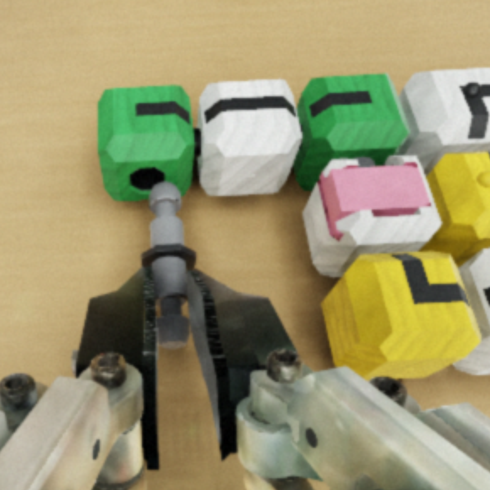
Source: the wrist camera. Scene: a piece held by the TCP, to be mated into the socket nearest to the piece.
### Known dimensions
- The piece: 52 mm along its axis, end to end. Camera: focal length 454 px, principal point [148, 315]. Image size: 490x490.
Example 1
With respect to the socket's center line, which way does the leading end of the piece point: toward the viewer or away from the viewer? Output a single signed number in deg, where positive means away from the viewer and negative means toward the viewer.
1
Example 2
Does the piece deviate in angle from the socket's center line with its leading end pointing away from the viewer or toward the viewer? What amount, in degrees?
1° away
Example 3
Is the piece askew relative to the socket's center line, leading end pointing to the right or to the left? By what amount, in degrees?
0°
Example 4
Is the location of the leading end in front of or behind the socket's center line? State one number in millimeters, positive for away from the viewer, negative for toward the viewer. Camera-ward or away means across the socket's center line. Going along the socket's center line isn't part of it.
2.8
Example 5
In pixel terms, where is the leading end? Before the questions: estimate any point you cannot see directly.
[164, 188]
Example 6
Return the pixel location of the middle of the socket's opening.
[147, 180]
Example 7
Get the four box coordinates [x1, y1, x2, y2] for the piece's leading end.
[150, 179, 178, 197]
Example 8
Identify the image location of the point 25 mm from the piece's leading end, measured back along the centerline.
[168, 258]
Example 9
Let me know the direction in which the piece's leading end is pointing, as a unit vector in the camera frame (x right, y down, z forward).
[-0.03, -0.93, 0.38]
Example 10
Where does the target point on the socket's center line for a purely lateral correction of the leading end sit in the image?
[147, 184]
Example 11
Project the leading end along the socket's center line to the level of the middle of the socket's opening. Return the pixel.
[164, 185]
